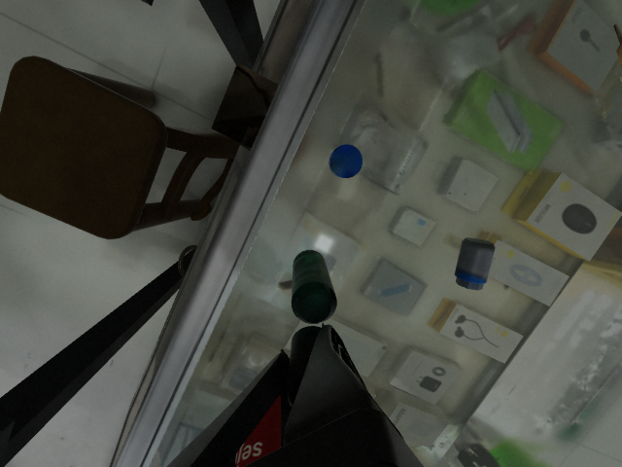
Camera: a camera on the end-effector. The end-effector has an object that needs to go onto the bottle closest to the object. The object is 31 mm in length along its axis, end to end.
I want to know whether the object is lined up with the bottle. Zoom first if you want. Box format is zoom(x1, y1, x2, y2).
zoom(260, 240, 390, 370)
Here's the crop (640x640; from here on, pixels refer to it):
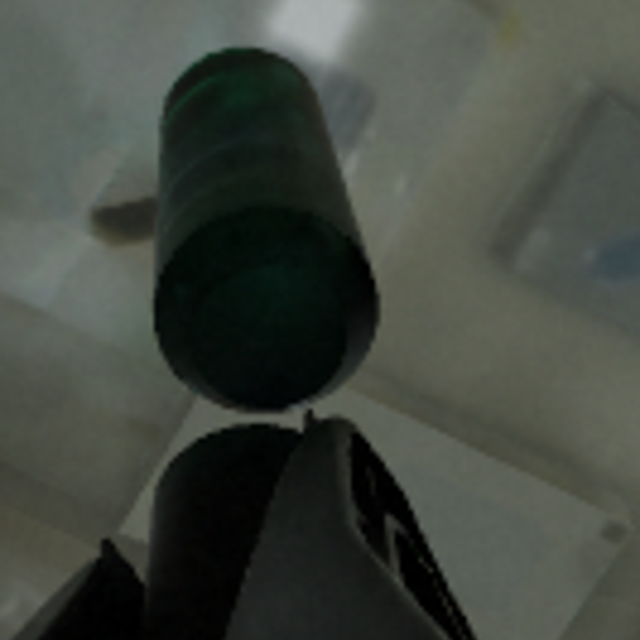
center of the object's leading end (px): (255, 513)
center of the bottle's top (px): (270, 338)
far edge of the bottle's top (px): (278, 414)
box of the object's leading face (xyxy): [151, 423, 358, 600]
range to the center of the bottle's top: 16.9 cm
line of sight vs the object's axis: 38°
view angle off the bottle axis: 29°
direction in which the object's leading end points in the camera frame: [-0.02, -0.27, 0.96]
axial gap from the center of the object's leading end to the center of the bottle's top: 28 mm
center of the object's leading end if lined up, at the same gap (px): (288, 476)
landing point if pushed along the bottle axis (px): (242, 370)
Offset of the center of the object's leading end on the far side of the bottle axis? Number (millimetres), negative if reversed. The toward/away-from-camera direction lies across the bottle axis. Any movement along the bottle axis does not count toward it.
+4
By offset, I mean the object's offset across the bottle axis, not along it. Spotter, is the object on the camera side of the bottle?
No
